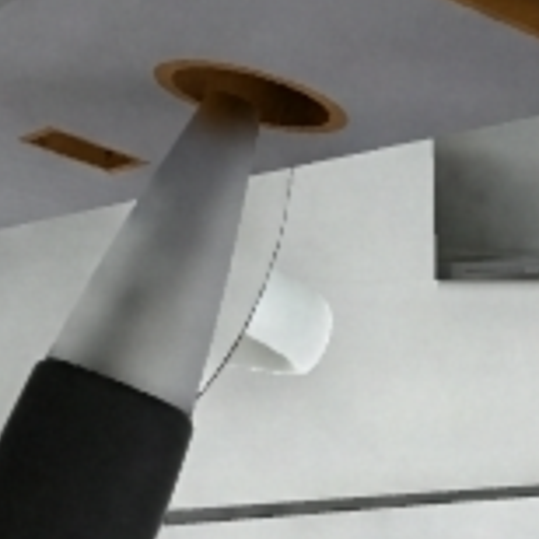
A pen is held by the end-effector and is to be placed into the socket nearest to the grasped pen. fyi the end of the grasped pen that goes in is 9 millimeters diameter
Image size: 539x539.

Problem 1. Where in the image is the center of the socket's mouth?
(250, 98)

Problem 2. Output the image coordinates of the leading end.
(234, 103)

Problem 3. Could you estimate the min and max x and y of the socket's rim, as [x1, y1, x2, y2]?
[171, 67, 330, 127]

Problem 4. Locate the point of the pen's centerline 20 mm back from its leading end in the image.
(106, 415)

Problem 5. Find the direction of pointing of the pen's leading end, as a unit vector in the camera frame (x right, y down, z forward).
[0.38, -0.92, 0.06]

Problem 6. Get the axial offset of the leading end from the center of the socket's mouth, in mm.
0.5 mm

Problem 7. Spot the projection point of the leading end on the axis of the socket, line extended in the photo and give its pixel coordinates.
(248, 105)

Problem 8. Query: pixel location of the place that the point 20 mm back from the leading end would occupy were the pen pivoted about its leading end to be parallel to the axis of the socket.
(147, 429)

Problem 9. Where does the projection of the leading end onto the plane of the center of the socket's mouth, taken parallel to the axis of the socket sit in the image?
(236, 96)

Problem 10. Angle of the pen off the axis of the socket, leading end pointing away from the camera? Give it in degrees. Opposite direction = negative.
0

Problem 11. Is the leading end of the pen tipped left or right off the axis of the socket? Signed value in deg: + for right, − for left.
7

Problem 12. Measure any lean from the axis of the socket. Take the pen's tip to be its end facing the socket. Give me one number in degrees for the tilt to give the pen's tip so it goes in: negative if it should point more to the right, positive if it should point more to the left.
+7°
